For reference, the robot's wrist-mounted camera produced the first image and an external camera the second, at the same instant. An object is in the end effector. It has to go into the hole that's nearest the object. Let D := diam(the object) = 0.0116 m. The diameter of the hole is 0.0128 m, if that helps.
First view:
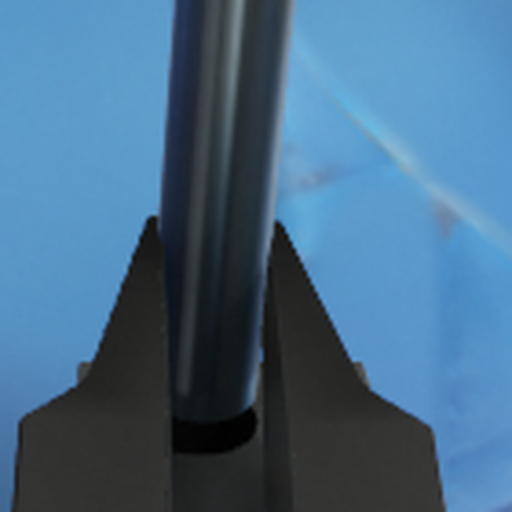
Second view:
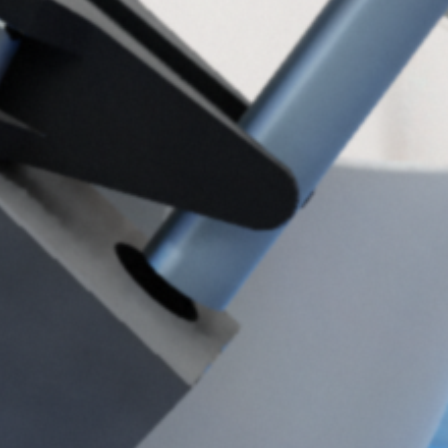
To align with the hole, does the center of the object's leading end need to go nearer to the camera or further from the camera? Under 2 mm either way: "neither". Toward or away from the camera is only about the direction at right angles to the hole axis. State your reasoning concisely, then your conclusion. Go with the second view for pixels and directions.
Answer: The second view: leading end at [184, 279], hole at [156, 282]
The first view: leading end at [201, 385], hole at [196, 418]
Let g be the gap along the axis, d the offset away from the second view's camera, and s the offset to the right in the second view
s ≈ 2.1 mm
In the second view it looks 2.4 mm out along the axis: 0.97 g + 0.26 d = 2.4
In the first view it looks 0.3 mm across the axis (right is positive): -0.99 d - 0.14 s = 0.3
Solving: g = 2.6 mm, d = -0.6 mm
Answer: neither
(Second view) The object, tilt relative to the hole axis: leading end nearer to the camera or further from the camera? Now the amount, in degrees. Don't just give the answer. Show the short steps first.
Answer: If it were straight, the object would be seen about 75° from end-on
It's seen about 76° from end-on
Its back end leans 76 - 75 = 1° further from the camera, so its leading end points nearer to the camera
Answer: Nearer, 1 degree
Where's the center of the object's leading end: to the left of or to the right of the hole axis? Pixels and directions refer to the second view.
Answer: Right
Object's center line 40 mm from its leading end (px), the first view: [230, 50]
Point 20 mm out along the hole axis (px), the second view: [272, 158]
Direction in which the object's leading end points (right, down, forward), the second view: [-0.57, 0.78, 0.25]
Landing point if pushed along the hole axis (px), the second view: [168, 295]
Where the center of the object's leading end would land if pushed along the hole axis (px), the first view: [200, 407]
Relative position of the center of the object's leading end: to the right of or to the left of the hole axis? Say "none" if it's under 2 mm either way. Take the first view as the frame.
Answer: none
